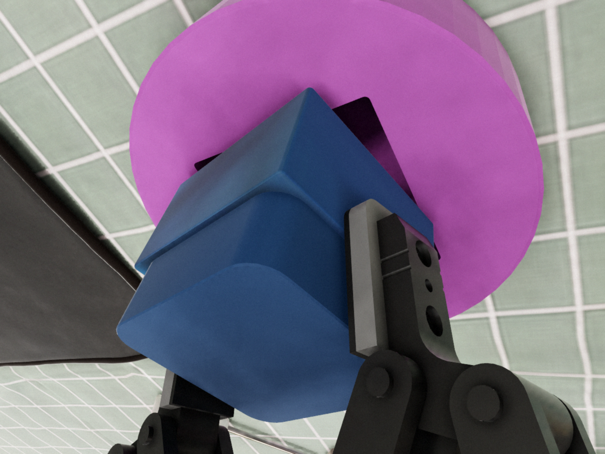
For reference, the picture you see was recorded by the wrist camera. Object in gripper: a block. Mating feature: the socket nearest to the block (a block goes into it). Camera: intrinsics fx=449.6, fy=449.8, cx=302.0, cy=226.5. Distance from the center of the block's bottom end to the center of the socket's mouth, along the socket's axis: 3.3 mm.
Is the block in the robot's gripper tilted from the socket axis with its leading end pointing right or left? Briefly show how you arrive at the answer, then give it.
Leading end at (303, 204)
50 mm back along its center line: (270, 329)
If it were straight, that would be at (260, 320)
The difference has a component of 12.4 px right
At about 3.77 px/mm, that's 12.4 / 3.77 = 3.3 mm
Its rear end leans asin(3.3 / 50) = 4° that way, so its leading end points left
Answer: left
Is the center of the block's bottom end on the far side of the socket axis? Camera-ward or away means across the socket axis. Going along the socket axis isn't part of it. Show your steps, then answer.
Leading end at (303, 204), socket at (318, 212)
Gap along the axis ≈ 3.3 mm
Pushed straight in, it lands at (305, 199)
Its miss has a component of 8.2 px towards the camera
Scale that way ≈ 2.17 px/mm
Offset = 8.2 / 2.17 = 3.8 mm
Answer: no
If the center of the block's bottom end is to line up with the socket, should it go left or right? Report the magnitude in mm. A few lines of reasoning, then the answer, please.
Leading end at (303, 204), socket at (318, 212)
Gap along the axis ≈ 3.3 mm
Pushed straight in, it lands at (305, 199)
Its miss has a component of 16.1 px left
Scale that way ≈ 2.84 px/mm
Offset = 16.1 / 2.84 = 5.7 mm
Answer: 5.7 mm right
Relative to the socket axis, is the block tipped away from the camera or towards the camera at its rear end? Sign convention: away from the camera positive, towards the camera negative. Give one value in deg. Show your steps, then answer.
Leading end at (303, 204)
50 mm back along its center line: (270, 329)
If it were straight, that would be at (260, 320)
The difference has a component of 5.7 px away from the camera
At about 2.15 px/mm, that's 5.7 / 2.15 = 2.7 mm
Its rear end leans asin(2.7 / 50) = 3° that way, so its leading end points towards the camera
Answer: 3
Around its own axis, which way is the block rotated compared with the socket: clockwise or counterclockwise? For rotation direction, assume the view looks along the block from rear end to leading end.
counterclockwise
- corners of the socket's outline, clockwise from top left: (192, 164), (367, 94), (441, 259), (285, 289)
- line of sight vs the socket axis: 41°
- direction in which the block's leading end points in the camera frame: [0.18, -0.70, 0.69]
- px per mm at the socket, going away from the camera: 2.1
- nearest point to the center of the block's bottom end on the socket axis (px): (316, 218)
